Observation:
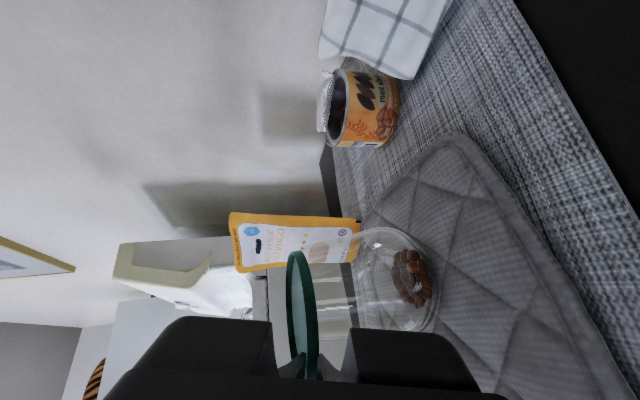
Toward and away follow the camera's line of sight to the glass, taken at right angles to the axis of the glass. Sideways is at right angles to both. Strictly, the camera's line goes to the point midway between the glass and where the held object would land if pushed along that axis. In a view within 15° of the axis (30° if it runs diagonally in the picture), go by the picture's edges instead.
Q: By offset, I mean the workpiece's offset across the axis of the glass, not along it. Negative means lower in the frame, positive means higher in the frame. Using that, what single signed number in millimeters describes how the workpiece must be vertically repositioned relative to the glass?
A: +14.7 mm
